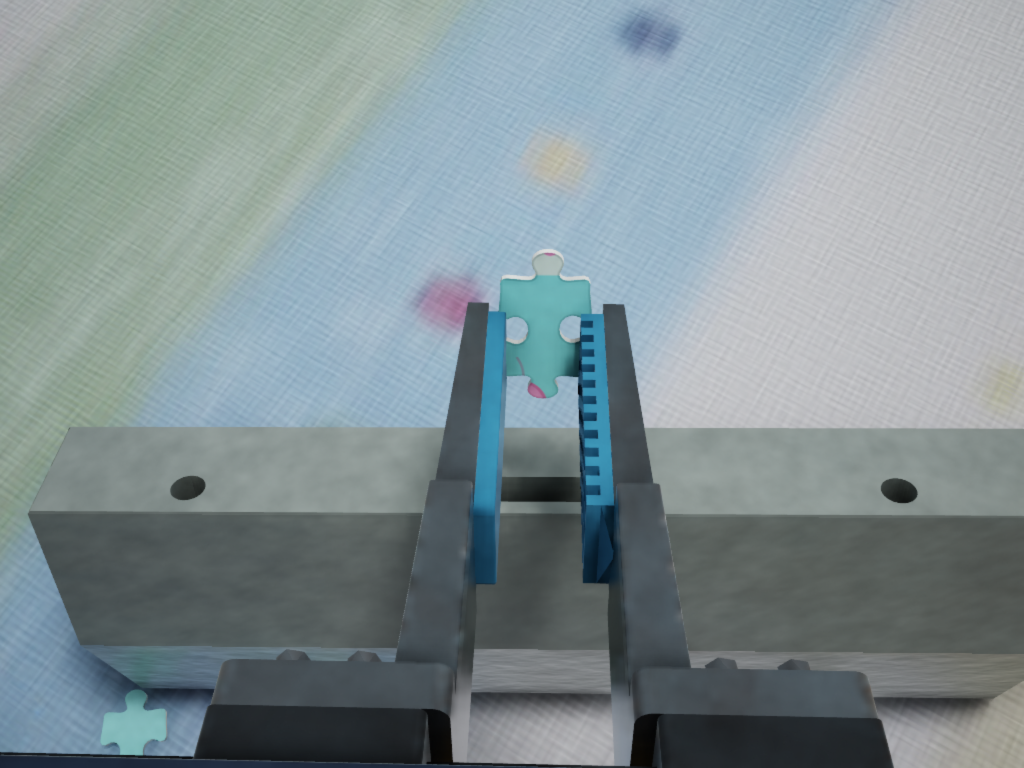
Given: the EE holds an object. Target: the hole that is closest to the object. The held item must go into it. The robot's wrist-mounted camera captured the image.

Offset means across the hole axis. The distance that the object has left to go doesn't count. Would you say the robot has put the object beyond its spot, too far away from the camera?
No
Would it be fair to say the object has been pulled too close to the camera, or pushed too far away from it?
pulled
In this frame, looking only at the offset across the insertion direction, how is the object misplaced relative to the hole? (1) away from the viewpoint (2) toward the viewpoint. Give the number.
2
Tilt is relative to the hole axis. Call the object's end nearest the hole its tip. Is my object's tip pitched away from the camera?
No.
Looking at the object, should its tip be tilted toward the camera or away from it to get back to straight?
away
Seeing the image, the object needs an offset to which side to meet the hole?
The left
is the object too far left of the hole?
no
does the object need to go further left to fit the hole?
yes
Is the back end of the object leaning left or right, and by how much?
Right, 2°
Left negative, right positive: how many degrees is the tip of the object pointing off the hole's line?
-2°
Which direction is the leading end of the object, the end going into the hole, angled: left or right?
left
